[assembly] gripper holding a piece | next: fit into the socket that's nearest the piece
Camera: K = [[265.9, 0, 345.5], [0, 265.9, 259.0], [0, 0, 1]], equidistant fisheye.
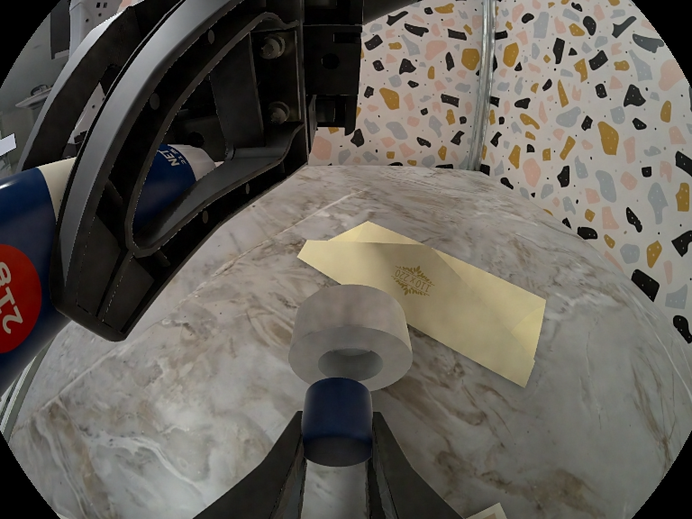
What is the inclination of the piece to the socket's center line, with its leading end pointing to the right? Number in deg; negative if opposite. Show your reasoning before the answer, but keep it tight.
Leading end at (338, 399)
20 mm back along its center line: (336, 440)
If it were straight, that would be at (336, 446)
The difference has a component of 0.2 px to the right
At about 2.87 px/mm, that's 0.2 / 2.87 = 0.1 mm
Its back end leans asin(0.1 / 20) = 0° that way
So: 0
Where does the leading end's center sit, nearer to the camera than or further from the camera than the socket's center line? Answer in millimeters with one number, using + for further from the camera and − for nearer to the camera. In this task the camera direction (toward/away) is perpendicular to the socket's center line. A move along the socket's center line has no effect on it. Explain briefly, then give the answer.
Leading end at (338, 399), socket at (350, 366)
Gap along the axis ≈ 14.5 mm
Pushed straight in, it lands at (339, 369)
Its miss has a component of 3.5 px further from the camera
Scale that way ≈ 1.23 px/mm
Offset = 3.5 / 1.23 = 2.8 mm
So: +2.8
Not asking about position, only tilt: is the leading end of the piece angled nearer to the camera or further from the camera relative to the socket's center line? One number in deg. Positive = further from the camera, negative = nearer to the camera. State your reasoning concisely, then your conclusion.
Leading end at (338, 399)
20 mm back along its center line: (336, 440)
If it were straight, that would be at (336, 446)
The difference has a component of 3.7 px nearer to the camera
At about 0.74 px/mm, that's 3.7 / 0.74 = 5.0 mm
Its back end leans asin(5.0 / 20) = 14° that way, so its leading end points further from the camera
So: +14
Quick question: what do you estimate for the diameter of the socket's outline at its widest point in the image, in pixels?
66
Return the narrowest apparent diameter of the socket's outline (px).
35
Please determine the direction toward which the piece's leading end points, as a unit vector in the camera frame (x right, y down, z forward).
[0.00, -0.34, 0.94]
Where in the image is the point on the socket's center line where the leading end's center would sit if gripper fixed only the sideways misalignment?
(350, 396)
